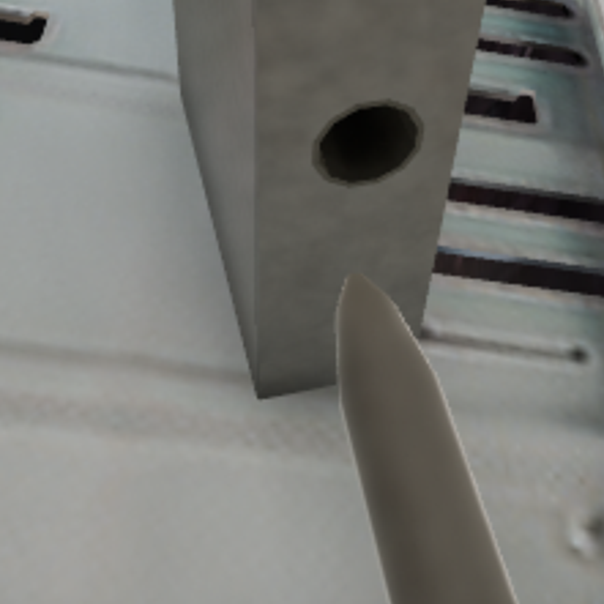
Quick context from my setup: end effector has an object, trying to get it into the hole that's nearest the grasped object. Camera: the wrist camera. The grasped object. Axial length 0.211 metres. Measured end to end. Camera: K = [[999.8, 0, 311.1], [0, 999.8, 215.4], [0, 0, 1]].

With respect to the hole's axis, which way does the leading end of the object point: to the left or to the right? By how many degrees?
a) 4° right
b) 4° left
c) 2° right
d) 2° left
c

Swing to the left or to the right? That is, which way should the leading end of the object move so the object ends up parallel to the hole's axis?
Left

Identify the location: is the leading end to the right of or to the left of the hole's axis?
Left

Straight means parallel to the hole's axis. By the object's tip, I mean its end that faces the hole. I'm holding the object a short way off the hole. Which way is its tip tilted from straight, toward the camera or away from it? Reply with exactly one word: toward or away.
away

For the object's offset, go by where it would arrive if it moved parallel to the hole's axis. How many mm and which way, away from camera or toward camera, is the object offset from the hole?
5 mm toward the camera.

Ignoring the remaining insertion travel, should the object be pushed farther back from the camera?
Yes.

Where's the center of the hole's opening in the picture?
(368, 145)

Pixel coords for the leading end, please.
(355, 279)

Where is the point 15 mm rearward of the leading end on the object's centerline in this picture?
(417, 488)

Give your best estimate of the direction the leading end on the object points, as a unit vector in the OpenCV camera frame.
[-0.16, -0.61, 0.77]

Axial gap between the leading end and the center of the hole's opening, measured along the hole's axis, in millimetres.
14 mm

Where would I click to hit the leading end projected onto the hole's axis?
(433, 299)

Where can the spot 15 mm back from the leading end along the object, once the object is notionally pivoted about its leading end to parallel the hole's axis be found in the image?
(438, 510)

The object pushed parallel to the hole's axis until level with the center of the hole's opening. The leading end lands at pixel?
(297, 120)

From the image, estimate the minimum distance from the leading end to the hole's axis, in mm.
6 mm
